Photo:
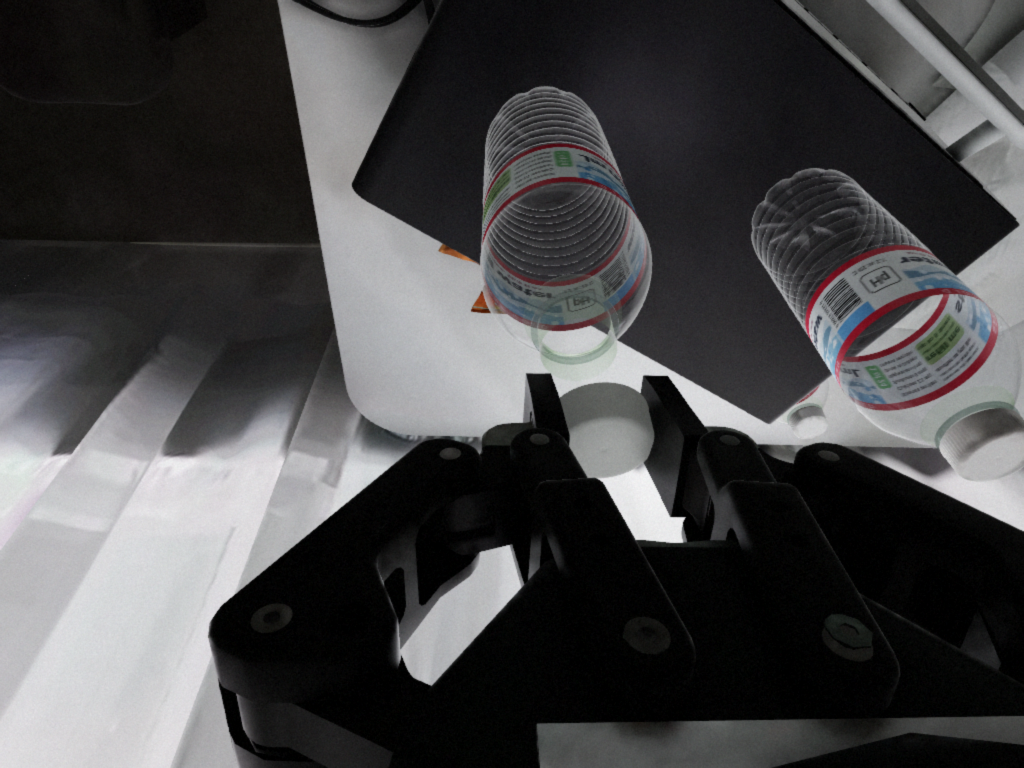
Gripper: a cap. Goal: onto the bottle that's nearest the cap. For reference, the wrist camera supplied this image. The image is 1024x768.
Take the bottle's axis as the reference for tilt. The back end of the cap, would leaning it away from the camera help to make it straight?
No
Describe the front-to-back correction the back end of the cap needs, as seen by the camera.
Leaning toward the camera
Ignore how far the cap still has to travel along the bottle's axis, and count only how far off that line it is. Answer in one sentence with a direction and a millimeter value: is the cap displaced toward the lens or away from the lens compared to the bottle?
It is displaced 1.8 mm away from the lens.
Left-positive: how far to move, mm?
2.4 mm
